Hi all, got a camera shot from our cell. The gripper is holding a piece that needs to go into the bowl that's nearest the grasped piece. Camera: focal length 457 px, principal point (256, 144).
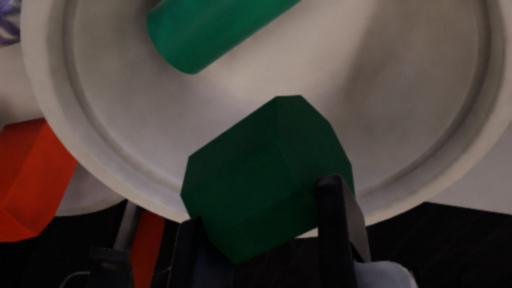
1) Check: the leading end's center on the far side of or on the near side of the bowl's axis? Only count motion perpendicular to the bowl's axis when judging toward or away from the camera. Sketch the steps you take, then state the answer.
Leading end at (270, 136), bowl at (270, 107)
Gap along the axis ≈ 0.9 mm
Pushed straight in, it lands at (270, 134)
Its miss has a component of 26.6 px to the far side
Scale that way ≈ 2.19 px/mm
Offset = 26.6 / 2.19 = 12.1 mm
Answer: far side

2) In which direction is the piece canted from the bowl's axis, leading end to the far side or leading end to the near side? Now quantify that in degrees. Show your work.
If it were straight, the piece would be seen about 45° from end-on
It's seen about 44° from end-on
Its tail end leans 45 - 44 = 1° to the near side, so its leading end points to the far side
Answer: far side, 1 degree

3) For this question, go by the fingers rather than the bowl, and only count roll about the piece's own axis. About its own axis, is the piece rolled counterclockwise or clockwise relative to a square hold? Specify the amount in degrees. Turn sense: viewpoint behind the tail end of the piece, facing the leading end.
counterclockwise, 14 degrees
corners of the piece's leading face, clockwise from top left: (212, 147), (298, 91), (333, 124), (247, 173)
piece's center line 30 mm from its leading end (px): (267, 206)
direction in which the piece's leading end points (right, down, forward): [0.05, -0.71, 0.71]
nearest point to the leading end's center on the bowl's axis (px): (270, 109)
